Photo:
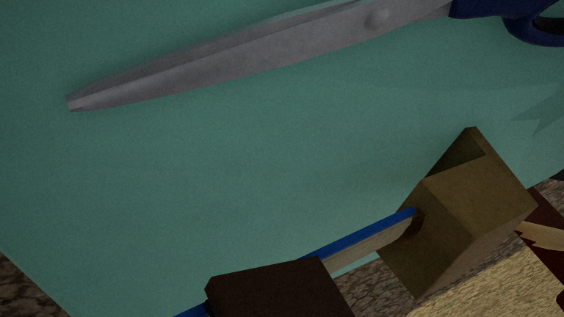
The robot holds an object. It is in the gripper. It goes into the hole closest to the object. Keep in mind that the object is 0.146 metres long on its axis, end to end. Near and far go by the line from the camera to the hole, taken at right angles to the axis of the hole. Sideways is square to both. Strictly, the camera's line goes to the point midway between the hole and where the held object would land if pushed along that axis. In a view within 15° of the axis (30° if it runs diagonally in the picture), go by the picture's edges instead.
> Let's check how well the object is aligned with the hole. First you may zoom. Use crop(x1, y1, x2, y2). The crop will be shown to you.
crop(310, 150, 460, 300)
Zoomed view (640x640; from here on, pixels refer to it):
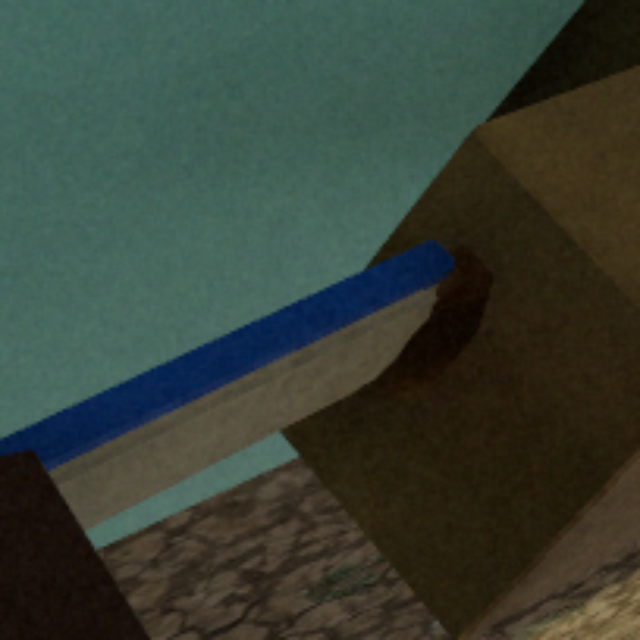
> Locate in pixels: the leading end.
[408, 305]
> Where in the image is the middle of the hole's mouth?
[425, 325]
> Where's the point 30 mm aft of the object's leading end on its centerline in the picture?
[121, 445]
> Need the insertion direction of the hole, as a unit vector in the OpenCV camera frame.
[0.74, -0.19, 0.65]
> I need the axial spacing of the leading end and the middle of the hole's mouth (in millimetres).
0.8 mm
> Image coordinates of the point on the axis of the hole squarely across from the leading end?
[418, 328]
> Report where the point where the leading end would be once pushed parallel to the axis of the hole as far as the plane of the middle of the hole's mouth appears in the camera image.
[415, 302]
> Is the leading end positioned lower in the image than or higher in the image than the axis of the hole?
Higher
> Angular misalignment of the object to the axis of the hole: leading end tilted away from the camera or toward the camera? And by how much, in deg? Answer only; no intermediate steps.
0°
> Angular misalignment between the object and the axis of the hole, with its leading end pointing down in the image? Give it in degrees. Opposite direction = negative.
-1
